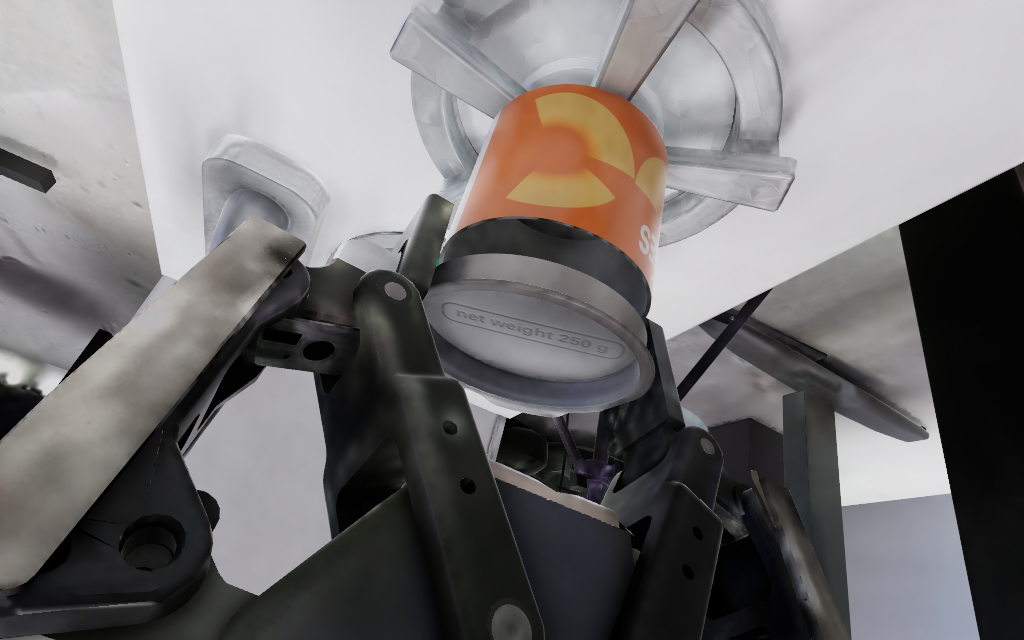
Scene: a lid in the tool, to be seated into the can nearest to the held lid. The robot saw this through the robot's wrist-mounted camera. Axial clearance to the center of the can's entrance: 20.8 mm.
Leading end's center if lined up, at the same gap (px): [526, 349]

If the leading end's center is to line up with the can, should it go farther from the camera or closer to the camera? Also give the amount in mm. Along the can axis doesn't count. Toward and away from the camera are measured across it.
Farther, 13 mm

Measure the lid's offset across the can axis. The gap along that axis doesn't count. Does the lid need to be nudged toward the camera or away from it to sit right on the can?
Away from it
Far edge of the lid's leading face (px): [517, 372]
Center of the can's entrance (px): [542, 290]
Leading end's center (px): [529, 326]
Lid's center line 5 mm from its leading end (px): [525, 343]
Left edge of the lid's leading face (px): [418, 298]
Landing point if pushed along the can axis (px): [545, 264]

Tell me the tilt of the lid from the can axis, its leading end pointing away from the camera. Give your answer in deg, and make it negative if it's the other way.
-1

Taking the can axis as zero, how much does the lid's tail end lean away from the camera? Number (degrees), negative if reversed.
1
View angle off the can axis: 56 deg
